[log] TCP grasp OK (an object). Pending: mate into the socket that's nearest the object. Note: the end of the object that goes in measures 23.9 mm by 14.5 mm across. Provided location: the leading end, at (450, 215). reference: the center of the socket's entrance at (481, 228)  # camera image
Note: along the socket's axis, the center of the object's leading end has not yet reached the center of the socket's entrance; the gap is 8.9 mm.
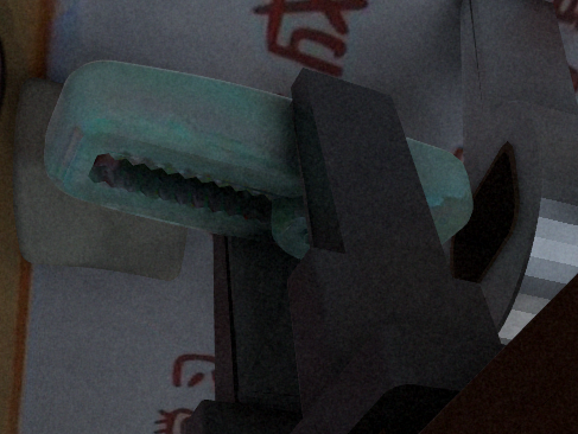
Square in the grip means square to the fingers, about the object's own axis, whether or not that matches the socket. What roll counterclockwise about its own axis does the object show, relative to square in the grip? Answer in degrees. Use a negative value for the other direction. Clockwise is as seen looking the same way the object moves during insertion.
-11

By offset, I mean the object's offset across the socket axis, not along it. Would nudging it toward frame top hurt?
Yes

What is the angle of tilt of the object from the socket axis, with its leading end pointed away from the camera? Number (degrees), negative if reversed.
13

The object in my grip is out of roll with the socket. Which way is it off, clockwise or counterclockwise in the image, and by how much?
Clockwise, by 7°.

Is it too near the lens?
Yes
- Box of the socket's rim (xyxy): [453, 153, 514, 302]
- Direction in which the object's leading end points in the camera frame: [0.86, 0.22, 0.46]
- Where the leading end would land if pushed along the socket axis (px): (496, 225)
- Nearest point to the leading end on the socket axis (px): (438, 218)
